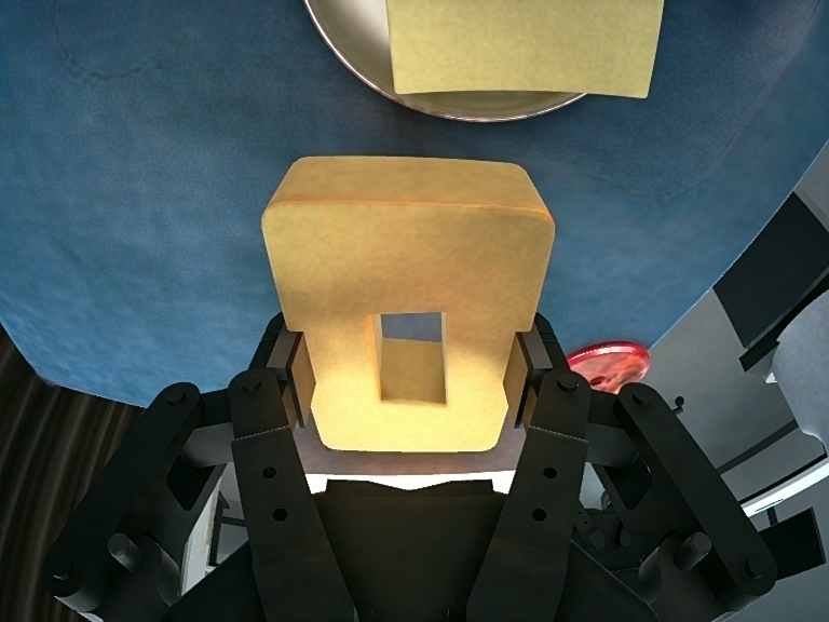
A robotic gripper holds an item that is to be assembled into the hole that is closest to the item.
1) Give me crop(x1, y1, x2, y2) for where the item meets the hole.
crop(190, 100, 610, 520)
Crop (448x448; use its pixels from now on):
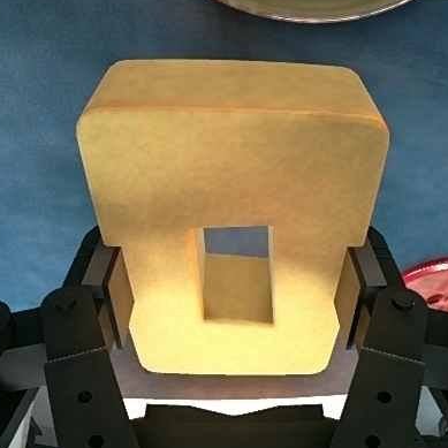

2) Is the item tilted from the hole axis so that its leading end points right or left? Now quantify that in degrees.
Left, 5°

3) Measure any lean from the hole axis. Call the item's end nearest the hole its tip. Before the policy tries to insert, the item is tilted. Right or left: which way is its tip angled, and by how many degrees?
Left, 5 degrees

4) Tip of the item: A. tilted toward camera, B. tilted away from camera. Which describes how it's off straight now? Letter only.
A

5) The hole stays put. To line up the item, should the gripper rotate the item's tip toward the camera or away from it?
Rotate the tip 8° away from the camera.

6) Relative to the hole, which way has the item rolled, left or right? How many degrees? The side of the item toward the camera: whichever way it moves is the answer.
0°

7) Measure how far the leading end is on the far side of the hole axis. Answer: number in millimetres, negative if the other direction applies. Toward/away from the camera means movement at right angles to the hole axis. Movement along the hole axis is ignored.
-5

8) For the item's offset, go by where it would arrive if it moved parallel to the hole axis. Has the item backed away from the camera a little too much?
No

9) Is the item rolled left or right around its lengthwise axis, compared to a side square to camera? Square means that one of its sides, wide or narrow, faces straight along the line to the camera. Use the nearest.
Right
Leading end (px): (232, 342)
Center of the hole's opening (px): (234, 335)
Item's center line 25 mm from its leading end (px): (234, 301)
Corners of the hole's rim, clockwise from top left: (150, 301), (319, 297), (328, 371), (143, 374)
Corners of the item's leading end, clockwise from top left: (156, 308), (308, 311), (316, 376), (147, 373)
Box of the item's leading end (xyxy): [147, 308, 316, 376]
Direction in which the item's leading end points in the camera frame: [-0.04, 0.74, 0.67]
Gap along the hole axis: 5 mm
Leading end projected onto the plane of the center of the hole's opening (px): (233, 347)
